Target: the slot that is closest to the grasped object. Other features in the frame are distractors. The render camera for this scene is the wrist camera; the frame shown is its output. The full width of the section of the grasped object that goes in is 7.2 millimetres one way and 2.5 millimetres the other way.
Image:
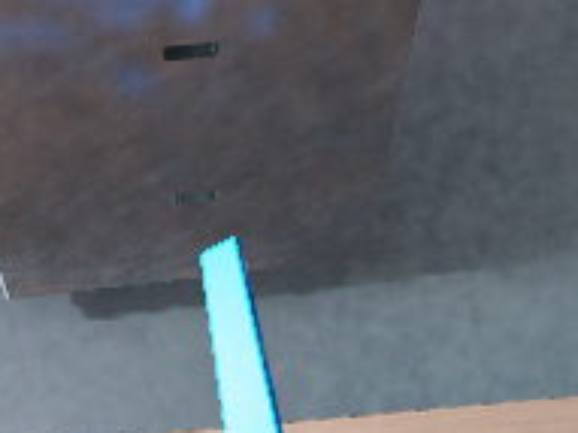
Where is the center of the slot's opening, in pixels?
(190, 51)

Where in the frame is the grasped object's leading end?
(220, 243)

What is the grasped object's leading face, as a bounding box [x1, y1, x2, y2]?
[199, 235, 241, 250]

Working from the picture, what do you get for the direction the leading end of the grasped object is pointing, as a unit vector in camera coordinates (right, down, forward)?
[-0.19, -0.97, 0.18]

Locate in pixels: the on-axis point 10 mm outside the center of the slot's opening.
(200, 110)

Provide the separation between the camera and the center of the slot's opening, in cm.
21.5 cm

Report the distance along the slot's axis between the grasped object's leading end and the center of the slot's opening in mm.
29.7 mm

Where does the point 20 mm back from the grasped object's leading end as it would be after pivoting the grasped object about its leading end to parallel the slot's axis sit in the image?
(240, 371)

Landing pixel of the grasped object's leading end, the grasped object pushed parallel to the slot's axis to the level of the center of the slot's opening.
(191, 66)

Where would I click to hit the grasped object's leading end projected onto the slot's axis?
(219, 231)

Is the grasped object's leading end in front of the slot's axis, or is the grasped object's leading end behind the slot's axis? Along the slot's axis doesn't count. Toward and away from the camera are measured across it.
Behind

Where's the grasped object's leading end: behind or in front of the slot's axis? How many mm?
Behind, 3.7 mm

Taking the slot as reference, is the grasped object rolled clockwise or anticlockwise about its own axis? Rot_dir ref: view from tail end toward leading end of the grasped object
Anticlockwise

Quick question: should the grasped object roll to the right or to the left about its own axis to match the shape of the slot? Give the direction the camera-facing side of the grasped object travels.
Right

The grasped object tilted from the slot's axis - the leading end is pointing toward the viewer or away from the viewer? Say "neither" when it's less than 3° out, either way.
Toward
